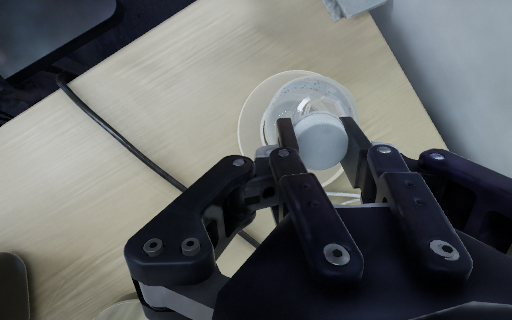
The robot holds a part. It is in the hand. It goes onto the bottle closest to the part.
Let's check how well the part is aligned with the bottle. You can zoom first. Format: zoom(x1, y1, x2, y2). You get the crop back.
zoom(240, 70, 370, 200)
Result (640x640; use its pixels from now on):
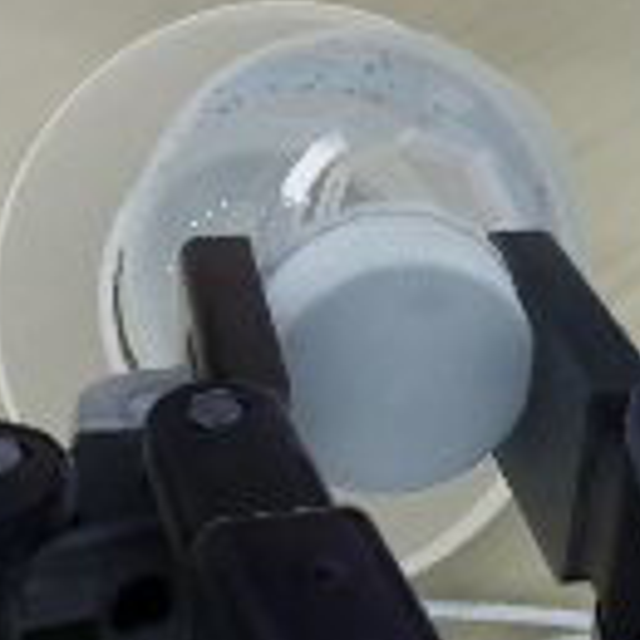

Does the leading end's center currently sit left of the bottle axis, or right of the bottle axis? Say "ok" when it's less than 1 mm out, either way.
Left

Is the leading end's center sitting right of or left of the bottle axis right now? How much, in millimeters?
Left, 7.0 mm

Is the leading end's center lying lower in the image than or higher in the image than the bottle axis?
Lower

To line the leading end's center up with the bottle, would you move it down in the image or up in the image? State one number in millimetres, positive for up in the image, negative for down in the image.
10.7

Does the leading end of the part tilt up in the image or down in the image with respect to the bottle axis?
Up

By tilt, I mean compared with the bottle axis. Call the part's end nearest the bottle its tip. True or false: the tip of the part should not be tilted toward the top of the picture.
True
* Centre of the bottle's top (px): [419, 232]
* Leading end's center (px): [375, 326]
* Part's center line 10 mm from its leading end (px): [393, 373]

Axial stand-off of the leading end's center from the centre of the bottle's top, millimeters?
Can't tell exactly from nearly end-on: roughly 1 to 20 mm. A look from the side would settle it.
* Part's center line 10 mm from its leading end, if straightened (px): [393, 324]
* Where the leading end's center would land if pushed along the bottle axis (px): [355, 328]
